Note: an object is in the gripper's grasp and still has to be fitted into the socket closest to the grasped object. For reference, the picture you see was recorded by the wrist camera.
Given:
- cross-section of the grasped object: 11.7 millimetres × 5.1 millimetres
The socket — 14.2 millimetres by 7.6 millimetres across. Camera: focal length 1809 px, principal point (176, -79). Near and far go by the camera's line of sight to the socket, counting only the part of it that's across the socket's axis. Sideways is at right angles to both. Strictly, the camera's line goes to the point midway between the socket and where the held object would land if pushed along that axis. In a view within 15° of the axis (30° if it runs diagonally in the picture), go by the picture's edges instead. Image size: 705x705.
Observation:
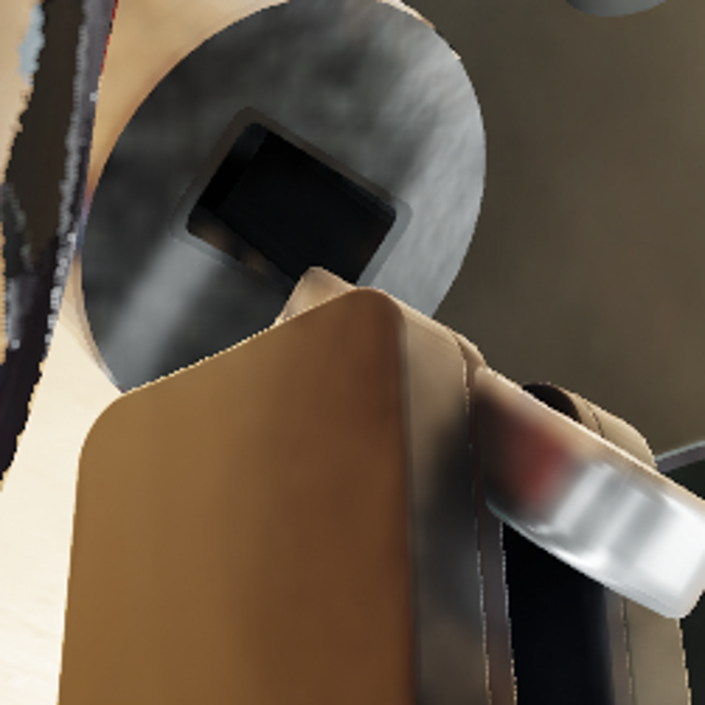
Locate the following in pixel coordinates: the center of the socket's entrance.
(294, 219)

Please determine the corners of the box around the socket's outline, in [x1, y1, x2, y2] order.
[179, 118, 402, 314]

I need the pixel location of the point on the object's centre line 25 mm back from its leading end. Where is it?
(663, 547)

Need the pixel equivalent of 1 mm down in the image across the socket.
16.6

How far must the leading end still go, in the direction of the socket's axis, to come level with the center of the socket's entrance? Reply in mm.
10.5 mm

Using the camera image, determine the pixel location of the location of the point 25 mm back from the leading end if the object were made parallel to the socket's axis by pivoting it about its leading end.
(647, 595)

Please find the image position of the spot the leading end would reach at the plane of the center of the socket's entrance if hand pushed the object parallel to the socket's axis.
(236, 247)

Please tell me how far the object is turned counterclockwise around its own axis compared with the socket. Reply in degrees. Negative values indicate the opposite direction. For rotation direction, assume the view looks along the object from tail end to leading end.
-1

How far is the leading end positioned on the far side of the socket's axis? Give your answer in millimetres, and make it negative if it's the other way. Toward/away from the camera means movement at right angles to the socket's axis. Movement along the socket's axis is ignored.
-2.3

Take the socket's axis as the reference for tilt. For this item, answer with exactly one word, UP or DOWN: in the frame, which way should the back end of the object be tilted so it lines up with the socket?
DOWN
